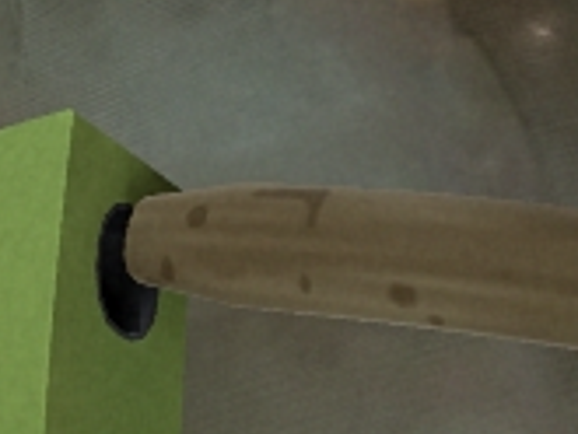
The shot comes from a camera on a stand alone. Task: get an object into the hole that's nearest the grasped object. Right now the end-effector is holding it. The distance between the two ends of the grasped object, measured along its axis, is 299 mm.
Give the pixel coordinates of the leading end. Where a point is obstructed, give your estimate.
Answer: (146, 240)
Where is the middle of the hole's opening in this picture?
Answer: (130, 271)
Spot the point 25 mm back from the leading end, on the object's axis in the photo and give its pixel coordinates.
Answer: (274, 245)
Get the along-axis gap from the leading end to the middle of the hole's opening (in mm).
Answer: 3.7
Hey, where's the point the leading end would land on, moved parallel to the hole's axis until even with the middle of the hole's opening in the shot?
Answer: (128, 242)
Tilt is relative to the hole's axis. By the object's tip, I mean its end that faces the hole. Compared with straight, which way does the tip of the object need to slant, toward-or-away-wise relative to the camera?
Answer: Toward the camera
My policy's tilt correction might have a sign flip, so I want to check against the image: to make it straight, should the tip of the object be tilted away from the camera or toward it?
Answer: The tip should be tilted toward the camera.
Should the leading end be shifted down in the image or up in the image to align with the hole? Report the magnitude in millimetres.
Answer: 5.2 mm down
